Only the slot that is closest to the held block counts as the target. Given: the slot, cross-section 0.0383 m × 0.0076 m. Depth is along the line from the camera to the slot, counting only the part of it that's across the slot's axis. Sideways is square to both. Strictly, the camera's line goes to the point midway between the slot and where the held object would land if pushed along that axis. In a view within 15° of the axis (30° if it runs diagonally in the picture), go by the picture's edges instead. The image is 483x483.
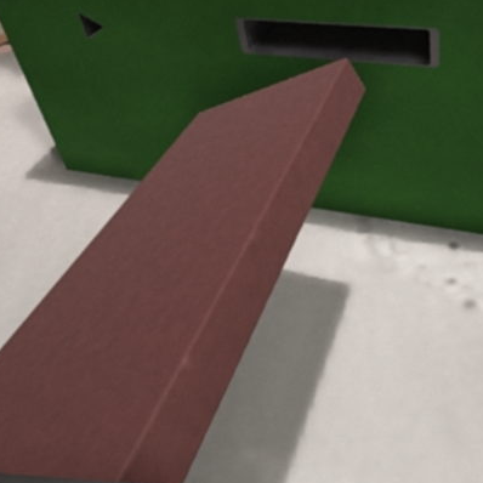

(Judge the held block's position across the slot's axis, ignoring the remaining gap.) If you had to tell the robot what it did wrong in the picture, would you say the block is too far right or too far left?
I'd say it's too far left.

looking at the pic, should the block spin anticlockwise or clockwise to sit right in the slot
clockwise

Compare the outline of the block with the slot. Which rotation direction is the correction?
Clockwise

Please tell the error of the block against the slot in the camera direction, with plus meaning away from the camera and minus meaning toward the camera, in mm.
+7.1 mm
